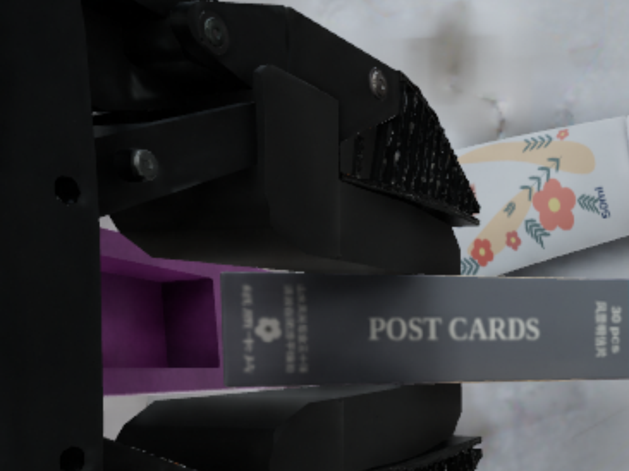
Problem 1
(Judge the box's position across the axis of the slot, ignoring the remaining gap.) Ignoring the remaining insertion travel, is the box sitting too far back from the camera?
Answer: No.
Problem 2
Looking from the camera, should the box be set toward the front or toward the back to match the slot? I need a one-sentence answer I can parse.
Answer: It should be set toward the back.
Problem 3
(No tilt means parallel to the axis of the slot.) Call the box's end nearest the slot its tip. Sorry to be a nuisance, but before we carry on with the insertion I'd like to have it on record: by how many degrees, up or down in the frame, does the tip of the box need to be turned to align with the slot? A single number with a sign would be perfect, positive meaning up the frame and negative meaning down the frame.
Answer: -5°
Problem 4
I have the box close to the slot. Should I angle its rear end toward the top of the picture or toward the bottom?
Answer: Top
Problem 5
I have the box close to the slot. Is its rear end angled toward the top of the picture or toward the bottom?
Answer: Bottom
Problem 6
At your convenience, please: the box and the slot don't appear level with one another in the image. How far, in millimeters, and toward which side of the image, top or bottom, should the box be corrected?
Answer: Toward the top, 5 mm
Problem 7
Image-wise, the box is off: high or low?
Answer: Low
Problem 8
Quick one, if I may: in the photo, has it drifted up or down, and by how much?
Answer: Down, 5 mm
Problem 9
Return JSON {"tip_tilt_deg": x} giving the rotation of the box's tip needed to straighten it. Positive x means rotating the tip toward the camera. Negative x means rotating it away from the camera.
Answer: {"tip_tilt_deg": -17}
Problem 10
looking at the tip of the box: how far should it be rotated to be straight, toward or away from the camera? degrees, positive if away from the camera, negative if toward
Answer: +17°
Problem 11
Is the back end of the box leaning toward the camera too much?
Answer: No
